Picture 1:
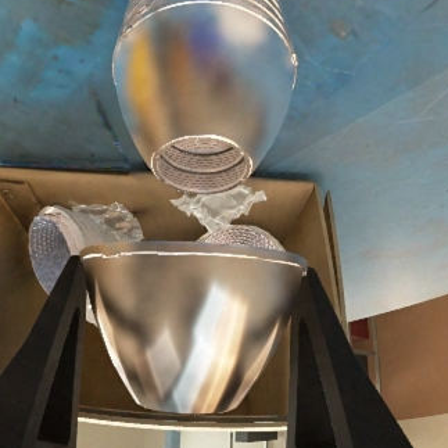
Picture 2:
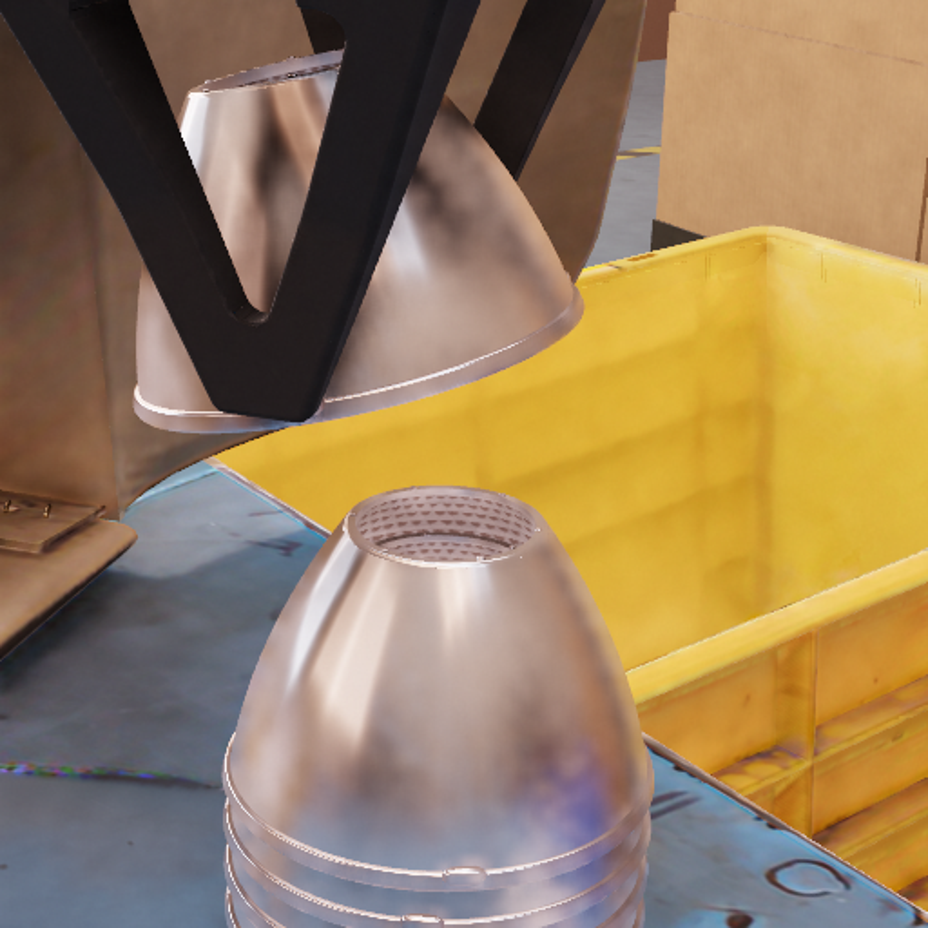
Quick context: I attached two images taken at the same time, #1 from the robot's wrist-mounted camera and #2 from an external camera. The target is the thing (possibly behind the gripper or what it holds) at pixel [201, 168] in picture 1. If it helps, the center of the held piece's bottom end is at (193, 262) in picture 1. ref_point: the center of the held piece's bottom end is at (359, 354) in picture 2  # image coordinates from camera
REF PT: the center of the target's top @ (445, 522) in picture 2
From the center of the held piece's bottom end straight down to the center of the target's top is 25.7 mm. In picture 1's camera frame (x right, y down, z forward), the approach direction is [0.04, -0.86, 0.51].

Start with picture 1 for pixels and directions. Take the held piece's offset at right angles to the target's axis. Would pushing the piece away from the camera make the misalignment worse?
Yes
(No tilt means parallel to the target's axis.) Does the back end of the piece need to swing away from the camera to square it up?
No
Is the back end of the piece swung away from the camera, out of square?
Yes
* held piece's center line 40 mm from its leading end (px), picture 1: (187, 387)
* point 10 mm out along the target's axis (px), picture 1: (200, 195)
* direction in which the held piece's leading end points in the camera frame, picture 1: [0.05, -0.96, 0.28]
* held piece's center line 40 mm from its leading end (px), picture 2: (299, 100)
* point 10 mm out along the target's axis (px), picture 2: (447, 463)
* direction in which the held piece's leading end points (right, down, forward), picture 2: [0.21, 0.93, 0.29]
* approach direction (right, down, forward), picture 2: [-0.03, 0.93, 0.36]
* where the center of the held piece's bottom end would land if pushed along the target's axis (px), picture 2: (358, 506)
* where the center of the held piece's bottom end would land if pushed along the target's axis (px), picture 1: (196, 193)
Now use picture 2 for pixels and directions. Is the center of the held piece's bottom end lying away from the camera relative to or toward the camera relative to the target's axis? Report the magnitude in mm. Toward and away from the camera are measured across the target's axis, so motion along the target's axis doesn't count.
away, 5.6 mm
